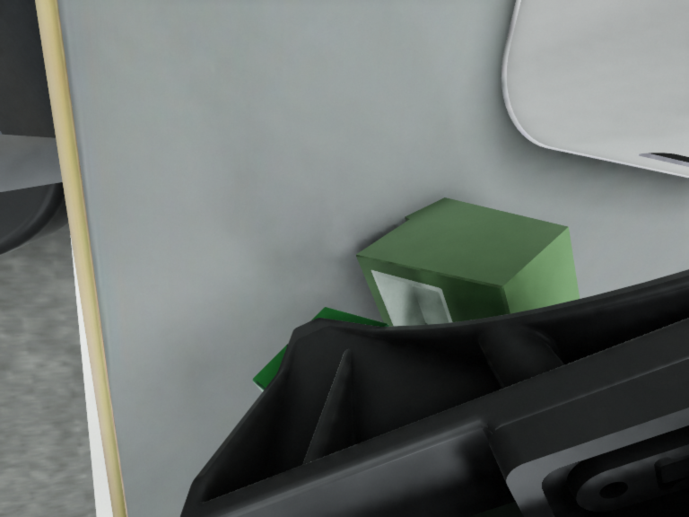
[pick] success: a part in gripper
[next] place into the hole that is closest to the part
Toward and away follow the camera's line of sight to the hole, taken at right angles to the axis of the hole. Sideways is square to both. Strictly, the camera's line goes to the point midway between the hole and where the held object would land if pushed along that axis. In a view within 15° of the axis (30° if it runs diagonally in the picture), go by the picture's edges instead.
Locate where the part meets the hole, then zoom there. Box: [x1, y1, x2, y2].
[300, 210, 580, 490]
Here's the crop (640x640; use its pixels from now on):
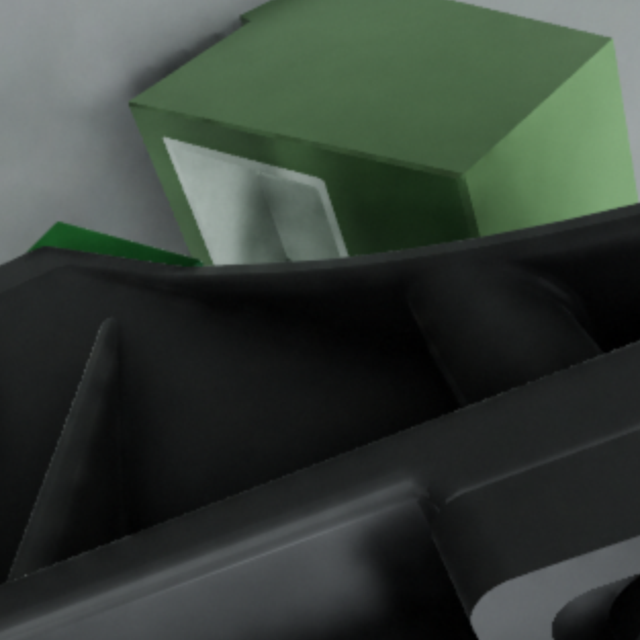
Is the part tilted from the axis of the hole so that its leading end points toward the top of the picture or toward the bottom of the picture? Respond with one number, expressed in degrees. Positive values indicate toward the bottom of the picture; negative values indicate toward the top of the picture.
-10
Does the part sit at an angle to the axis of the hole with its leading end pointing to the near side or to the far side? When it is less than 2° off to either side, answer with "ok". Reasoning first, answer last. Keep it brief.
If it were straight, the part would be seen about 71° from end-on
It's seen about 70° from end-on
Its tail end leans 71 - 70 = 1° to the near side, so its leading end points to the far side
So: ok
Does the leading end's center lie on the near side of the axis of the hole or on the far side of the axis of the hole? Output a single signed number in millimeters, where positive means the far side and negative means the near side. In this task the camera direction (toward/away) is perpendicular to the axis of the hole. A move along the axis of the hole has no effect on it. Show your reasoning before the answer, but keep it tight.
Leading end at [175, 320], hole at [269, 255]
Gap along the axis ≈ 23.3 mm
Pushed straight in, it lands at [268, 242]
Its miss has a component of 7.5 px to the near side
Scale that way ≈ 2.51 px/mm
Offset = 7.5 / 2.51 = 3.0 mm
So: -3.0
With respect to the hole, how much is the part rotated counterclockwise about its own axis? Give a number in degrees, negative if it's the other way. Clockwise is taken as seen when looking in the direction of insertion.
+2
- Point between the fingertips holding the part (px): [77, 341]
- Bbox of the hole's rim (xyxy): [171, 146, 380, 377]
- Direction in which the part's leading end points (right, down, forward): [0.65, -0.61, 0.45]
